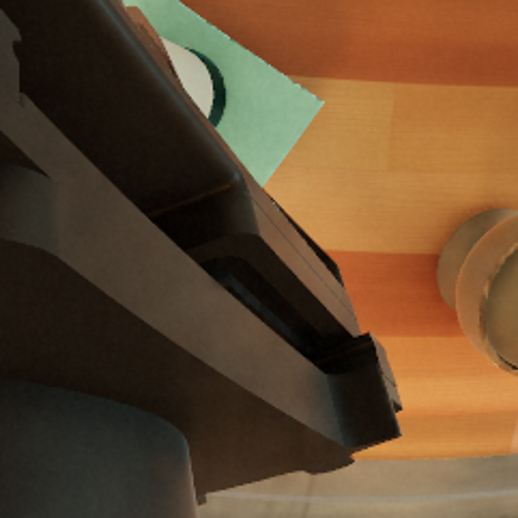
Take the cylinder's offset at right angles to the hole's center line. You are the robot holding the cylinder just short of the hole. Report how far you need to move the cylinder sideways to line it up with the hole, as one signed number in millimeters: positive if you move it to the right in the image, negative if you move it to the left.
+2.8 mm
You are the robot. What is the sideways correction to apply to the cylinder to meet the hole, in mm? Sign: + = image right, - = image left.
+2.8 mm
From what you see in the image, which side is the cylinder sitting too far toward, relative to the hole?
The left
